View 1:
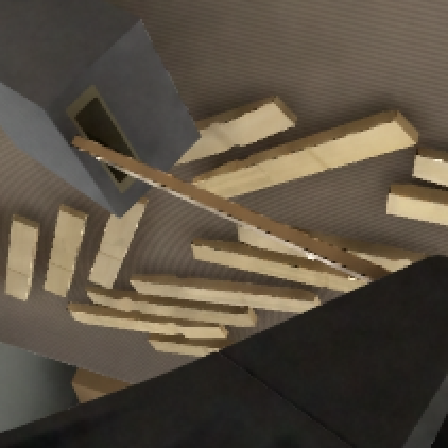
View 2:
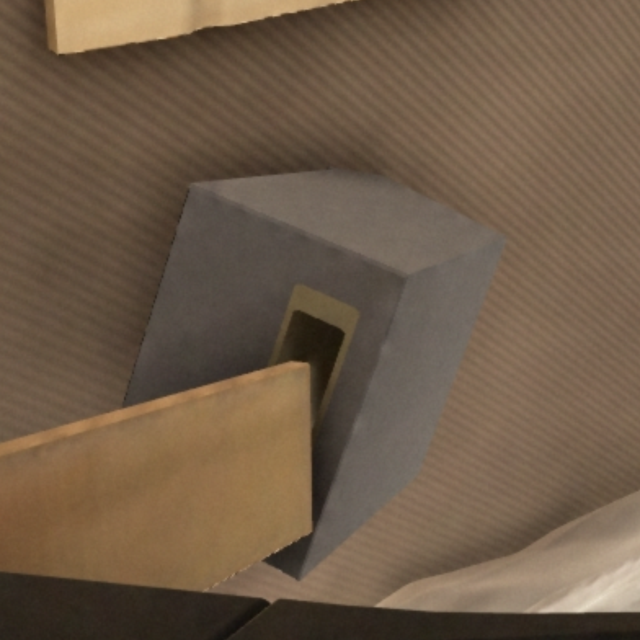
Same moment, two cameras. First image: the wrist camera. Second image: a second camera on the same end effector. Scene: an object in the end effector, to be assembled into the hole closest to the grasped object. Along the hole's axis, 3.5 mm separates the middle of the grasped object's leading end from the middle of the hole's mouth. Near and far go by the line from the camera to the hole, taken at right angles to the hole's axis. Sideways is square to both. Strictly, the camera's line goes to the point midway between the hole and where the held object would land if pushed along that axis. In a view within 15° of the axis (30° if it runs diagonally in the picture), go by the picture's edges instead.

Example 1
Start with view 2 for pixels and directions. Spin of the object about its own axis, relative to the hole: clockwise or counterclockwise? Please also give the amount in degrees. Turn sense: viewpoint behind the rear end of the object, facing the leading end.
counterclockwise, 21°
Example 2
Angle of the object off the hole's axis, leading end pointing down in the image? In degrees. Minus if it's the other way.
5
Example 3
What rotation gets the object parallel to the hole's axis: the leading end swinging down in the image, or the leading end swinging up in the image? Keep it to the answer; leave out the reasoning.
up
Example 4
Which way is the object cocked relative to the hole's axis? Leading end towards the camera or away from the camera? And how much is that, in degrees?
towards, 4°
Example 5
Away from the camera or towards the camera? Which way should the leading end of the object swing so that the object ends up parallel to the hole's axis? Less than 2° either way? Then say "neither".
away
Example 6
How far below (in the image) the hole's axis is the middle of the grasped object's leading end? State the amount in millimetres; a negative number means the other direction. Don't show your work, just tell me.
4.1
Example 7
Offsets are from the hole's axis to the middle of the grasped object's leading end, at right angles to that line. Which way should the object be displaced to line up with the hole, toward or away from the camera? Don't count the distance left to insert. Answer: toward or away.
away
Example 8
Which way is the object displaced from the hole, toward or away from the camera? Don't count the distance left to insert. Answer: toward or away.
toward
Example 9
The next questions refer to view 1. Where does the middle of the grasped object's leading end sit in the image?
[101, 154]
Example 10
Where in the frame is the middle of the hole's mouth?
[108, 141]
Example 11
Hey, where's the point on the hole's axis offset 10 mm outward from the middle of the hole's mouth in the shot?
[136, 158]
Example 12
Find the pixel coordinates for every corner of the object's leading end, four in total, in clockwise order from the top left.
[75, 133], [131, 163], [126, 173], [70, 144]
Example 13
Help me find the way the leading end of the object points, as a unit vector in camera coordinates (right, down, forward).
[-0.73, -0.31, 0.61]
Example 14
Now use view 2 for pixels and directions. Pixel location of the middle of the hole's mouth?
[288, 411]
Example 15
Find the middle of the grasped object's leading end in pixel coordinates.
[301, 446]
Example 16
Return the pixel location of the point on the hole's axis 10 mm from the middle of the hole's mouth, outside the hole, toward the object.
[251, 432]
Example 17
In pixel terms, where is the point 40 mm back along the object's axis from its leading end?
[66, 544]
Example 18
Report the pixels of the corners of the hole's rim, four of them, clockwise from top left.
[294, 308], [346, 331], [282, 513], [234, 487]
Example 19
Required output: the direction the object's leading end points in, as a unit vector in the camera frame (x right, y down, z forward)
[0.53, -0.04, 0.84]
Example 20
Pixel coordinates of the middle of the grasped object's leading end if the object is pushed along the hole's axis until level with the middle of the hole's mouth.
[312, 439]
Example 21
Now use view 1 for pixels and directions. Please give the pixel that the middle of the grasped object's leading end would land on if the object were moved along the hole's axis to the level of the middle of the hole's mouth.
[92, 148]
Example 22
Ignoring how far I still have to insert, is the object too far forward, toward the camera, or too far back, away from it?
It's too far forward.
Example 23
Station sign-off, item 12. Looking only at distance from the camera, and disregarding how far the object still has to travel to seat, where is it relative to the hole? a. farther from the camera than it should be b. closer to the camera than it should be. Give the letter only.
b
